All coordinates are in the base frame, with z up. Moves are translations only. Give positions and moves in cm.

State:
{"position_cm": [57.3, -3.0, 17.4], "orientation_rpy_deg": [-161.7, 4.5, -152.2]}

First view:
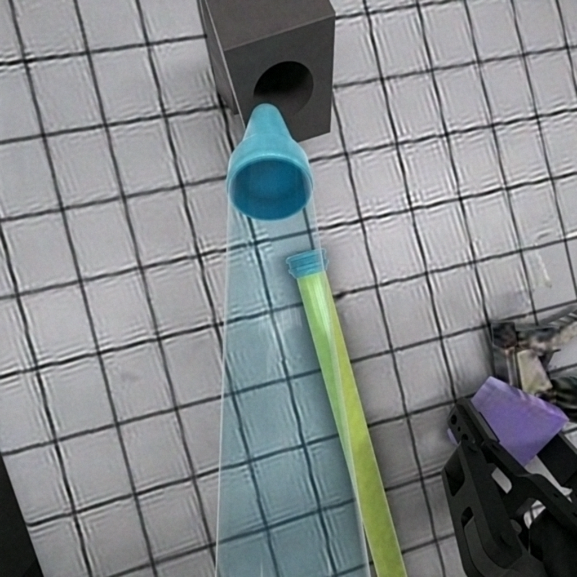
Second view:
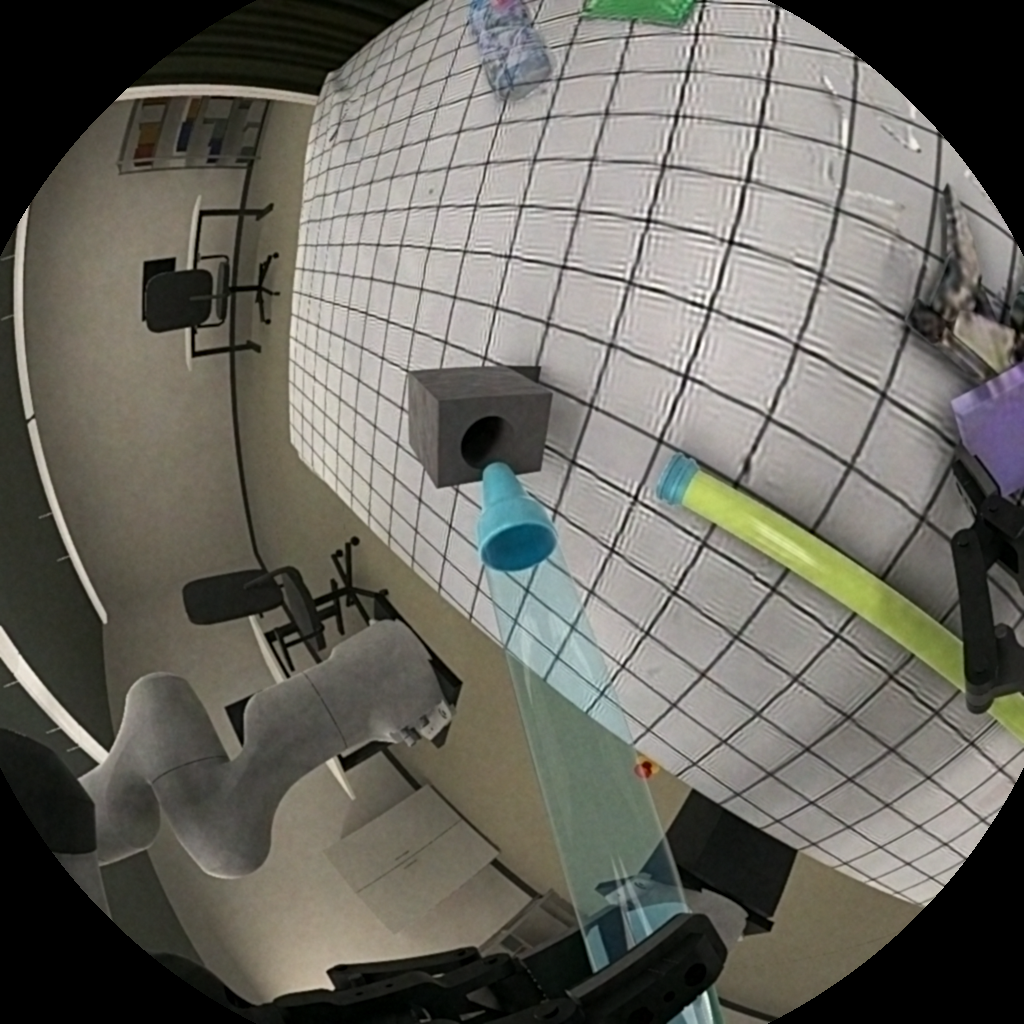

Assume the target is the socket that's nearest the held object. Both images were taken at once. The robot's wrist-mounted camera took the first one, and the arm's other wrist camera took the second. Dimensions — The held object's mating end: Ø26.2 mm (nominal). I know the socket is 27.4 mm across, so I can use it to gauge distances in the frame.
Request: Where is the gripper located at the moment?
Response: [57.3, -3.0, 17.4]
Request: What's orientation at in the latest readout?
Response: [-161.7, 4.5, -152.2]
